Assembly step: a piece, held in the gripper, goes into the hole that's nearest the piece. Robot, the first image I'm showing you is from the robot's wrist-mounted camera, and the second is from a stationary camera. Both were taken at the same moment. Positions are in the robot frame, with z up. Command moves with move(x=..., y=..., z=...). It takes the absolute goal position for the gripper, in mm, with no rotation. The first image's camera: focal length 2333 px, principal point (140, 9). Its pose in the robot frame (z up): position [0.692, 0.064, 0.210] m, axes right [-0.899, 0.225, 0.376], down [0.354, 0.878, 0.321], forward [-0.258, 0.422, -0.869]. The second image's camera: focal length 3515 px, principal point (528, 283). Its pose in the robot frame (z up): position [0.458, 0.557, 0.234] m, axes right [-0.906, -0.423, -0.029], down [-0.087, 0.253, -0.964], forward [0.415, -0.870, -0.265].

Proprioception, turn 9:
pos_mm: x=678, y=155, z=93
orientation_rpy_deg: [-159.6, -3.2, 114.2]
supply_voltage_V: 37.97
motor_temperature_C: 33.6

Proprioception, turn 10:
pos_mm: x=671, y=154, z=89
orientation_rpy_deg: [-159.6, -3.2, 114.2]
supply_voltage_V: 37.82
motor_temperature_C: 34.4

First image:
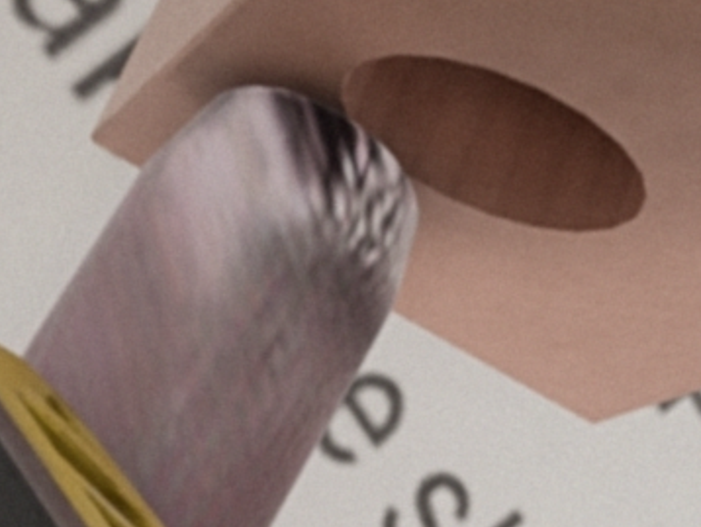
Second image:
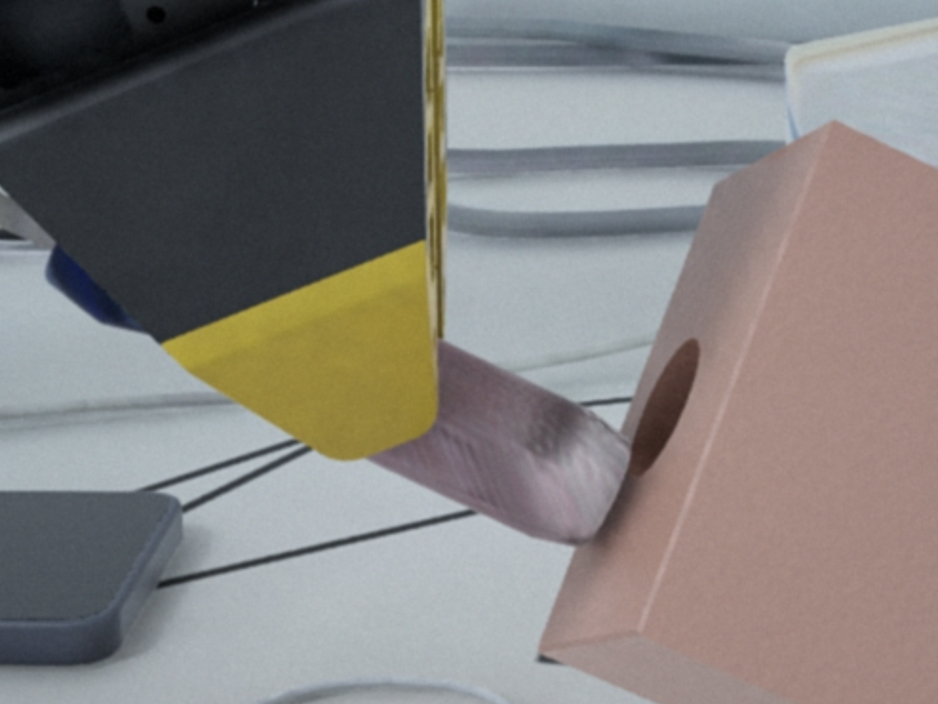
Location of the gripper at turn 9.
x=678, y=155, z=93
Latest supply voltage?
37.82 V
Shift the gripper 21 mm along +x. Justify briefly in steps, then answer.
Now at x=671, y=154, z=89
Move by x=21, y=0, z=0
x: 671 + 21 = 692
y: 154 + 0 = 154
z: 89 + 0 = 89
Answer: move(x=692, y=154, z=89)
